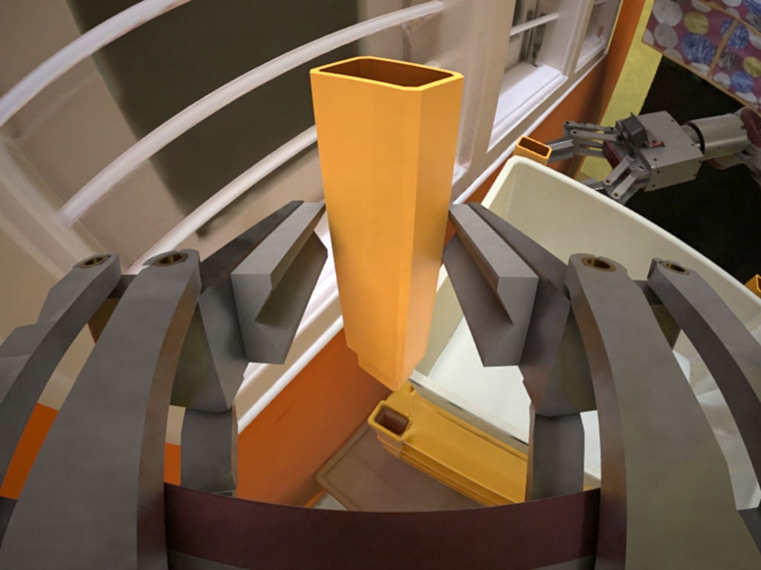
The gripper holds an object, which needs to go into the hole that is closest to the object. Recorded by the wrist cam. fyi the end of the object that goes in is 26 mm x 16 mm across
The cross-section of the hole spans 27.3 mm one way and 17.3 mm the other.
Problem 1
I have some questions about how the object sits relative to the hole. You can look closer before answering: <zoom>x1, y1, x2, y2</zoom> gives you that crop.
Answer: <zoom>290, 230, 540, 480</zoom>
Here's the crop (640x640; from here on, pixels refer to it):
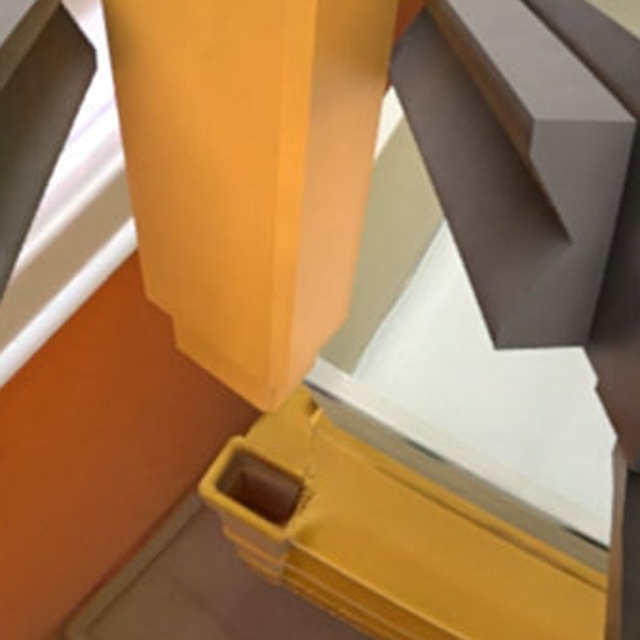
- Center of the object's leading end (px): (244, 351)
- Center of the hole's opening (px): (257, 488)
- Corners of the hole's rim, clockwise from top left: (238, 448), (303, 487), (277, 528), (211, 488)
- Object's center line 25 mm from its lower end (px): (244, 285)
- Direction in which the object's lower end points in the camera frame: [0.01, 0.67, 0.75]
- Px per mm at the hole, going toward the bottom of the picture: 2.7
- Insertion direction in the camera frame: [0.04, 0.50, 0.87]
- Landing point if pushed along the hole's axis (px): (256, 468)
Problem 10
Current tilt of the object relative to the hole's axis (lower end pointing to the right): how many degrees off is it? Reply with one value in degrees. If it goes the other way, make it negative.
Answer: -2
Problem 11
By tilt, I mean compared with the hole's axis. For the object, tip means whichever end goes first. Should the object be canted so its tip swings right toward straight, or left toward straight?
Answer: Right
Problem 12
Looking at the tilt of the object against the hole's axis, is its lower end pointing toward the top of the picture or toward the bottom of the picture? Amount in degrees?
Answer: Down, 12°
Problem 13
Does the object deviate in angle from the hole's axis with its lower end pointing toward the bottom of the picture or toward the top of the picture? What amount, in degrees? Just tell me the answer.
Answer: Down, 12°
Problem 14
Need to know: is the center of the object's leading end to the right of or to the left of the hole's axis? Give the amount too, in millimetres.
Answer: Left, 0.2 mm
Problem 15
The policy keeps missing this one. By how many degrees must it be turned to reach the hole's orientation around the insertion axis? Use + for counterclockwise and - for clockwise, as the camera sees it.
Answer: 7°
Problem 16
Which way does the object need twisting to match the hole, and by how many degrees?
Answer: Counterclockwise, 7°
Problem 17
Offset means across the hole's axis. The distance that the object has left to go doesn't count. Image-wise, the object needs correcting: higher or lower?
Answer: Lower
